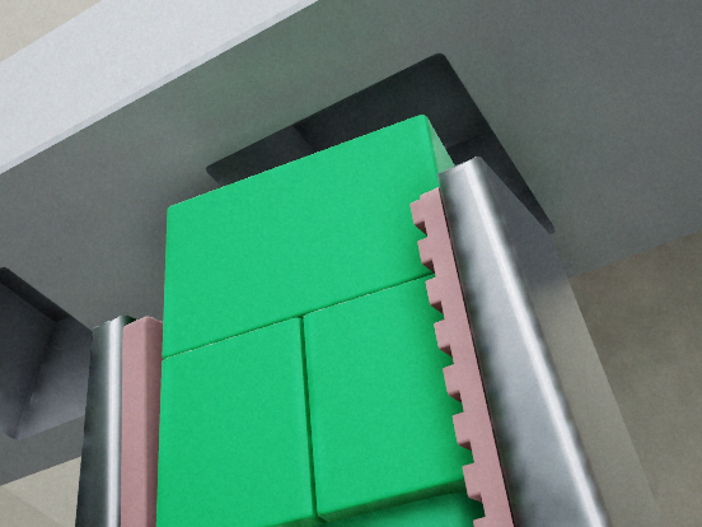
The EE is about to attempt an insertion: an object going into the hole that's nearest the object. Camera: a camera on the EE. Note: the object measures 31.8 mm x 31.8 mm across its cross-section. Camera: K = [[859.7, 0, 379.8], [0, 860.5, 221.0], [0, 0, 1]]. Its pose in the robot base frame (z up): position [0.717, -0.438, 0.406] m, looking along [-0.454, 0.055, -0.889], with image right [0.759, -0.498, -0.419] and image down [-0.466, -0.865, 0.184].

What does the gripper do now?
Swing the object's tail end 6 degrees left and 10 degrees towards the camera, pivoting on its leading end. Turn it 7 degrees counterclockwise, as seen from its tail end. Move the object 4.8 mm right and 0.7 mm towards the camera. Then guide it straight in.

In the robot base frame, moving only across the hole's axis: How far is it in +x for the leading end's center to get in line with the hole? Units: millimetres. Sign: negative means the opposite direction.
4.1

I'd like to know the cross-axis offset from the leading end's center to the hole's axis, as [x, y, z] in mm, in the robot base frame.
[4.1, -2.0, -1.7]

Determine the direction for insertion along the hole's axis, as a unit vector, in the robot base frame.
[0.00, 0.66, -0.76]

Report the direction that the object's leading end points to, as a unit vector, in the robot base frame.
[0.03, 0.79, -0.61]

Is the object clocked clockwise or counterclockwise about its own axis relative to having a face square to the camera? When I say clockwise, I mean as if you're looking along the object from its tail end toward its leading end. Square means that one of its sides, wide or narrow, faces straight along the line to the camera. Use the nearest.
Counterclockwise
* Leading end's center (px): (348, 232)
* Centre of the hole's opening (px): (387, 201)
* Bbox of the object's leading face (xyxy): [164, 111, 506, 321]
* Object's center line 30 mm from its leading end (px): (376, 470)
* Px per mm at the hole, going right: 7.9
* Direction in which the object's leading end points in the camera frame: [-0.11, -0.81, 0.58]
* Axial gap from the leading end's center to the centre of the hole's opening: 4.9 mm
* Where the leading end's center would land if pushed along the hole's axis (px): (349, 205)
